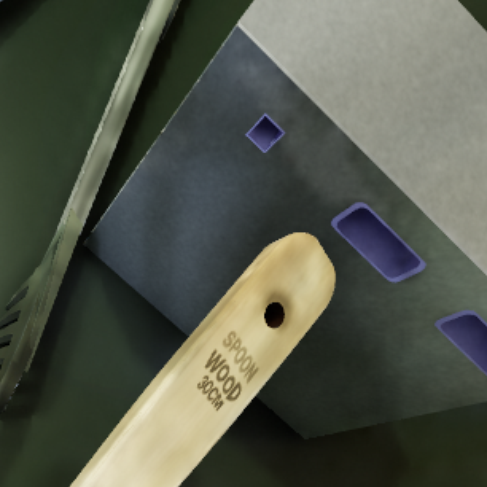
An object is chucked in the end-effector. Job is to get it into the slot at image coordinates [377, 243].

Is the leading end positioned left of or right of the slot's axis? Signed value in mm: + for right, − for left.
-11.3

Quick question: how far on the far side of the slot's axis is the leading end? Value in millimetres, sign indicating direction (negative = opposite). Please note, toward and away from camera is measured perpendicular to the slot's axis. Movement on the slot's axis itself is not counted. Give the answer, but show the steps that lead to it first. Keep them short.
Leading end at (314, 255), slot at (377, 243)
Gap along the axis ≈ 21.3 mm
Pushed straight in, it lands at (360, 190)
Its miss has a component of 46.4 px towards the camera
Scale that way ≈ 3.89 px/mm
Offset = 46.4 / 3.89 = 11.9 mm
Final answer: -11.9

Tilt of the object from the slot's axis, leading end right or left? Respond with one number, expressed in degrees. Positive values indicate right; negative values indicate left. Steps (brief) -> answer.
Leading end at (314, 255)
50 mm back along its center line: (191, 405)
If it were straight, that would be at (201, 411)
The difference has a component of 12.2 px left
At about 4.18 px/mm, that's 12.2 / 4.18 = 2.9 mm
Its rear end leans asin(2.9 / 50) = 3° that way, so its leading end points right
Final answer: 3

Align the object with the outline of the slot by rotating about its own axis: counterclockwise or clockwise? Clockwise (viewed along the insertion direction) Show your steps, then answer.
Across its leading end, its midline runs from (301, 234) to (326, 275)
Matched to the slot, that would run from (296, 236) to (331, 273)
So it's rolled about 11° clockwise
Final answer: Counterclockwise

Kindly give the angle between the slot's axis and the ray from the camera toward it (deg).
44°
